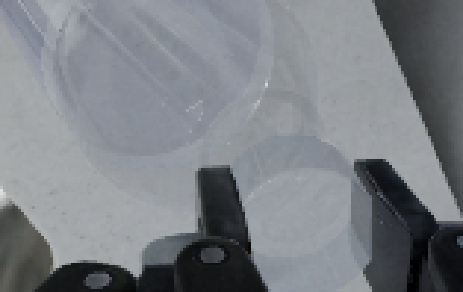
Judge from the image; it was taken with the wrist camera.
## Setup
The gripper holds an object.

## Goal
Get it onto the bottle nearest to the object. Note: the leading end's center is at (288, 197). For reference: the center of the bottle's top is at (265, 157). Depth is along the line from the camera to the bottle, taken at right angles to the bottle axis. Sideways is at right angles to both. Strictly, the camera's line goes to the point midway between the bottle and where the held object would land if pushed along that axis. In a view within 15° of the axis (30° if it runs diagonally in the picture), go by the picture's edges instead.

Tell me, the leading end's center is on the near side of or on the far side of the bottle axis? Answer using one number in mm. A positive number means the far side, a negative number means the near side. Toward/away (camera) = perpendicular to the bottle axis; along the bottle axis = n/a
-1.1
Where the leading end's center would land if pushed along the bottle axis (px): (254, 163)
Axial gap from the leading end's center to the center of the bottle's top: 17.0 mm
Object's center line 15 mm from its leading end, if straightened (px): (324, 233)
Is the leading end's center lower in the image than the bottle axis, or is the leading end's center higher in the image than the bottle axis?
Lower
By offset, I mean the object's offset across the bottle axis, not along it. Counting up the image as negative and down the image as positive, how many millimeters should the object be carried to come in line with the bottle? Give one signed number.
-2.9 mm
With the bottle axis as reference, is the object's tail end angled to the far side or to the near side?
Near side
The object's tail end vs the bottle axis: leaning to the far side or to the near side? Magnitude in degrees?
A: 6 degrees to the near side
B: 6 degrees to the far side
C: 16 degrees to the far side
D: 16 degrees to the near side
D
